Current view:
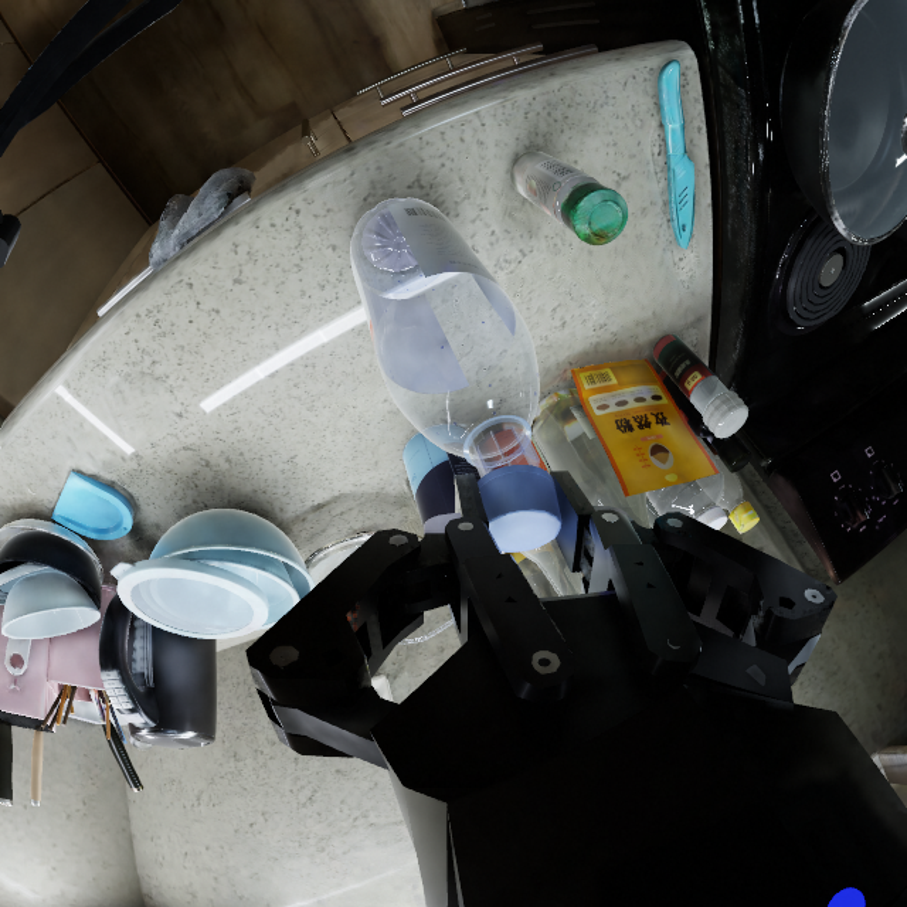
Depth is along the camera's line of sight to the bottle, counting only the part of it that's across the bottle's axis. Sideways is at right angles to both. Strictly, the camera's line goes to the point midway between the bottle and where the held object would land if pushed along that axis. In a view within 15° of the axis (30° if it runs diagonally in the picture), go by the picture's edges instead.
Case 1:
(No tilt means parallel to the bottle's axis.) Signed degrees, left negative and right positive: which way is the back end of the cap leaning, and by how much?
-12.4°

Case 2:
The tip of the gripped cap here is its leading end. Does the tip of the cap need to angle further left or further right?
Further left

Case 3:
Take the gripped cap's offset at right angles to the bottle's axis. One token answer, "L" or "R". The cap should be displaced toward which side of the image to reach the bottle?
R

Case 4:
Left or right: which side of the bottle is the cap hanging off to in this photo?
left

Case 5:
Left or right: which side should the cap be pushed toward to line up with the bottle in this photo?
right

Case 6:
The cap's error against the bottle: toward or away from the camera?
Toward

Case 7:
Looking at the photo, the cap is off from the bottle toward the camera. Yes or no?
Yes
